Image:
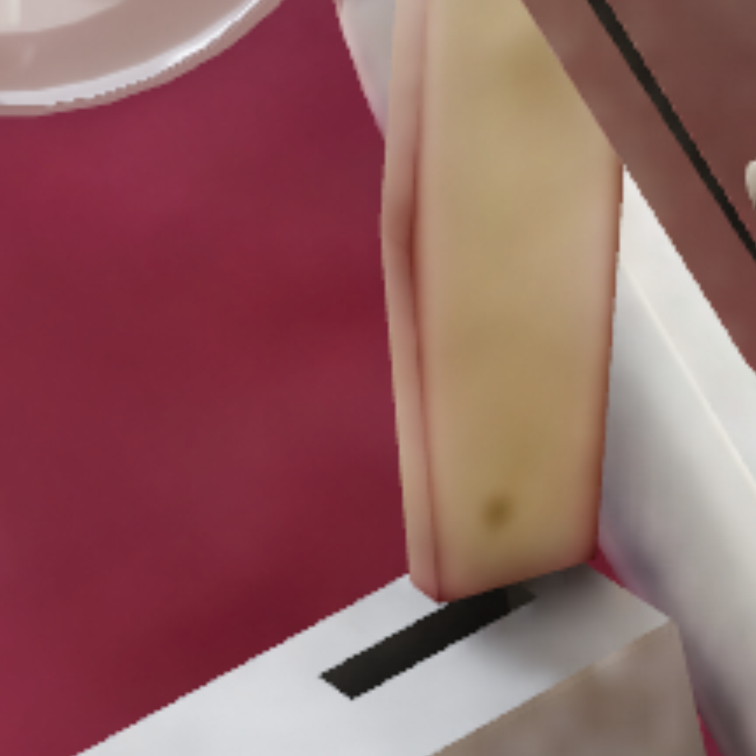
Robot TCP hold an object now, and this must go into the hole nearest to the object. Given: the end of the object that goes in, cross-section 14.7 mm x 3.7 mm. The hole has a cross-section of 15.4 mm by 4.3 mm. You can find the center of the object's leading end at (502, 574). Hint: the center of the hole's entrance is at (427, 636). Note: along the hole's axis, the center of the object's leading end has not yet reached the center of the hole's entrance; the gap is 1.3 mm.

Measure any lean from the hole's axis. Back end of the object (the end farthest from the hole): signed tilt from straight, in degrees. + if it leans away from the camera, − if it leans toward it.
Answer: 6°
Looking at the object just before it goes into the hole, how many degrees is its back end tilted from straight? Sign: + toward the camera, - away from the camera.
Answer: -6°
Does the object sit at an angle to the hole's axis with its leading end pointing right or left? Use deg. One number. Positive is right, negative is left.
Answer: -13
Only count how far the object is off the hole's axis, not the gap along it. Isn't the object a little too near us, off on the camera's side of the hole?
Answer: No
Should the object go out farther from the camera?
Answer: No
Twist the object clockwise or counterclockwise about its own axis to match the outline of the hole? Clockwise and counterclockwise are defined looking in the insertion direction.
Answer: counterclockwise
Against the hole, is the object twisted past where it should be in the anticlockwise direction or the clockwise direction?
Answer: clockwise
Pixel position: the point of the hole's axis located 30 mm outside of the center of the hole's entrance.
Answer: (338, 263)
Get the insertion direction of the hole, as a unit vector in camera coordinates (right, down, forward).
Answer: [0.21, 0.84, 0.50]
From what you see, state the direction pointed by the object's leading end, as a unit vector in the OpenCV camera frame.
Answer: [0.00, 0.92, 0.40]
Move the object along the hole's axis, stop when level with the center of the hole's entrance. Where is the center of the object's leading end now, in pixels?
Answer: (506, 590)
